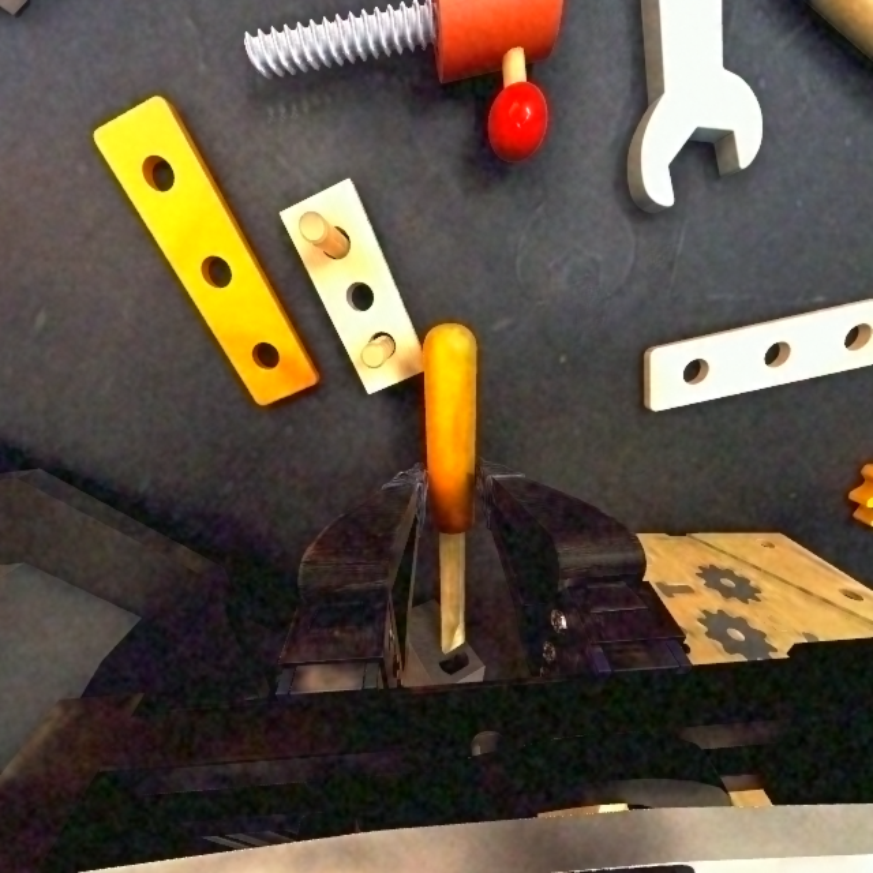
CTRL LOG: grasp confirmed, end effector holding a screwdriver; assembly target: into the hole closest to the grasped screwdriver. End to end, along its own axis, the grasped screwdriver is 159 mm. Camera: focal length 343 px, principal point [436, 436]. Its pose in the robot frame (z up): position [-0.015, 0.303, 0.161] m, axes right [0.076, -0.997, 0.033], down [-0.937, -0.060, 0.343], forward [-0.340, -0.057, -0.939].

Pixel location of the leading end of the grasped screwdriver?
[453, 646]
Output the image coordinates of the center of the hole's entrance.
[453, 660]
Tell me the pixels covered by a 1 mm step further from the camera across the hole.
1.9
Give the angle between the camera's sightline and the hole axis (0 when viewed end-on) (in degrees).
37.5°
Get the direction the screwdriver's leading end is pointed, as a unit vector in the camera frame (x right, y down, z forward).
[0.02, 0.94, 0.35]
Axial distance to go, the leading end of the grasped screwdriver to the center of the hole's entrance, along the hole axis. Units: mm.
0.8 mm
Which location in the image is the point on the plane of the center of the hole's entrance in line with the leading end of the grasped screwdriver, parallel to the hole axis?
[453, 647]
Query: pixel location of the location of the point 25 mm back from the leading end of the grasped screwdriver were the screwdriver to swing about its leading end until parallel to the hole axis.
[457, 609]
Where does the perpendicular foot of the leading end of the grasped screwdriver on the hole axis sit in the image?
[453, 659]
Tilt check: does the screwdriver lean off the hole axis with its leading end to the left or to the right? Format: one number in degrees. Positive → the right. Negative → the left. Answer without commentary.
5.6
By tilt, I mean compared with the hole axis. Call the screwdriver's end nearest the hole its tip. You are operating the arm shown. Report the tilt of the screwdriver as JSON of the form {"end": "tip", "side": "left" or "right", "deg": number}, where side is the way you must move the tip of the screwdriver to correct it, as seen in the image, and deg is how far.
{"end": "tip", "side": "left", "deg": 5.6}
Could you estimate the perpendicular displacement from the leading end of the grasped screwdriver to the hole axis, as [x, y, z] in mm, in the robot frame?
[0.0, 0.2, 6.8]
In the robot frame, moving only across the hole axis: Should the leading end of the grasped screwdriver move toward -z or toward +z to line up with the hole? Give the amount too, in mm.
+z, 6.8 mm
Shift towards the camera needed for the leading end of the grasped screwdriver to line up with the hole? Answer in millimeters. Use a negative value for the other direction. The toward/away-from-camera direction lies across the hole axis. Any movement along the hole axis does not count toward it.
6.7
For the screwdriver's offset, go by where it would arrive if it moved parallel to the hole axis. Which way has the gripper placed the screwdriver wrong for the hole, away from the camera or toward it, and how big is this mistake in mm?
Away from the camera, 6.7 mm.
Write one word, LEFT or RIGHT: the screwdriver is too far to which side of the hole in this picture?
LEFT
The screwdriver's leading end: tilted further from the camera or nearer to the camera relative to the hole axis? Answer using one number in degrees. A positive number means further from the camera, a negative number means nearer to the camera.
1.3
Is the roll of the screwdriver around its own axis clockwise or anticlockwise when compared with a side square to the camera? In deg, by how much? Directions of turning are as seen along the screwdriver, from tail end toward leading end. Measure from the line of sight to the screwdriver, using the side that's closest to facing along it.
anticlockwise, 35.4°
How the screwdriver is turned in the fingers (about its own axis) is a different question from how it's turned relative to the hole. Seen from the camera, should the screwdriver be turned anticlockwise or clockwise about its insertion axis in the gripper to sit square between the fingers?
Clockwise
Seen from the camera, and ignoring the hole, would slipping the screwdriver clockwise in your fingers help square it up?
Yes
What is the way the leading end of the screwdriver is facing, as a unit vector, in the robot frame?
[-0.99, -0.10, 0.00]
